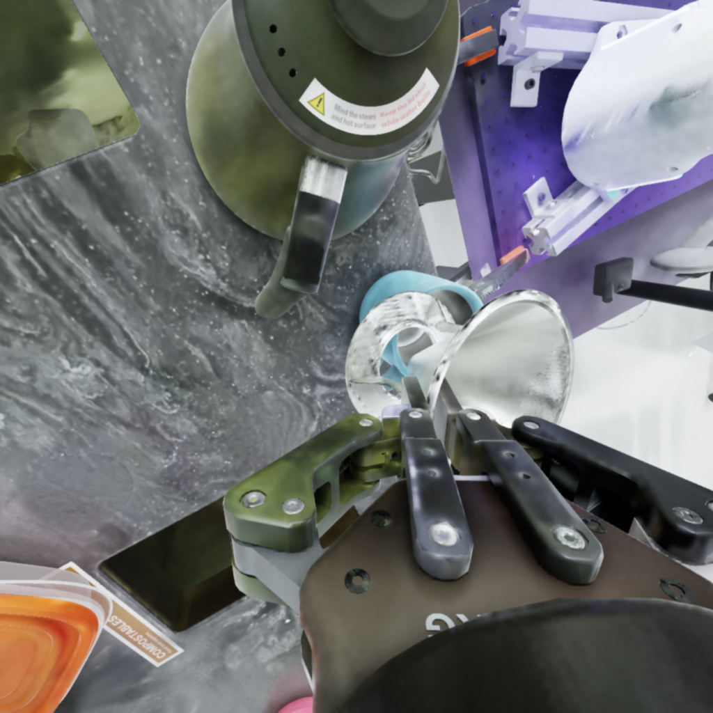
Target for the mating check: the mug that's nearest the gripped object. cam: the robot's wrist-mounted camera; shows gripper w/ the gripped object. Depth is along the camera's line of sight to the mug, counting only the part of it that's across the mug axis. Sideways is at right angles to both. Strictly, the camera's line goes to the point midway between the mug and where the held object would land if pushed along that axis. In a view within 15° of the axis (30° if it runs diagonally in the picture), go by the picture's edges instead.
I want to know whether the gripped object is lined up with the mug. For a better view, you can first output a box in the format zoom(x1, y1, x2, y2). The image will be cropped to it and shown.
zoom(180, 210, 570, 600)
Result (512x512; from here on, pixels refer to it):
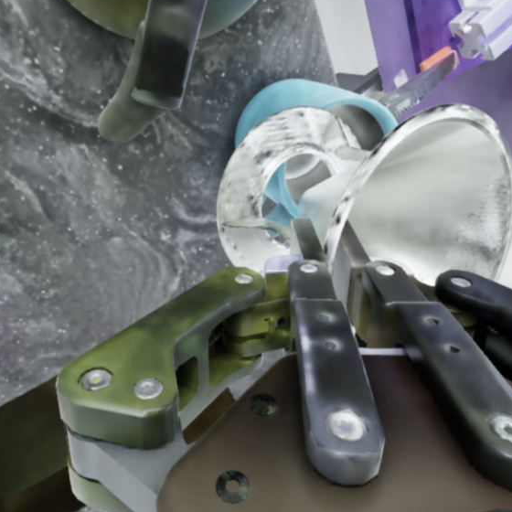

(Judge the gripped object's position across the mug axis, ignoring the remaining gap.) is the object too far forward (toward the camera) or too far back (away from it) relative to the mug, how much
too far forward, 24.9 mm

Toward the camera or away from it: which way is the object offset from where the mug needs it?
Toward

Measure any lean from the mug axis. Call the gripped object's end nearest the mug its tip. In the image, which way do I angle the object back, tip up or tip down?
Tip up

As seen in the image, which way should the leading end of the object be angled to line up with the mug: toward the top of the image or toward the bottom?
top

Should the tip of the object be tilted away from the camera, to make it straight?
Yes

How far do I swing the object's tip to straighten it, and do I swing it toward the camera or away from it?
9°, away from the camera

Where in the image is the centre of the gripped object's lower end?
[297, 199]

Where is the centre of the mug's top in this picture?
[344, 166]

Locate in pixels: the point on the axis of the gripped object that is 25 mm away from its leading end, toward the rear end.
[329, 211]

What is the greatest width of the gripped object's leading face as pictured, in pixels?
184

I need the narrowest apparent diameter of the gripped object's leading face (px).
140

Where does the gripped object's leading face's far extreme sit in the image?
[350, 232]

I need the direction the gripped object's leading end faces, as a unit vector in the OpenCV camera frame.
[-0.50, -0.23, 0.84]

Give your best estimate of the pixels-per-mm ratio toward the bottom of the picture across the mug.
1.8

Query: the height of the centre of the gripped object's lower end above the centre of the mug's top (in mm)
16.2

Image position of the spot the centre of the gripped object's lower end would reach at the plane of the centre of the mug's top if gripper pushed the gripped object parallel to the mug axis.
[285, 189]
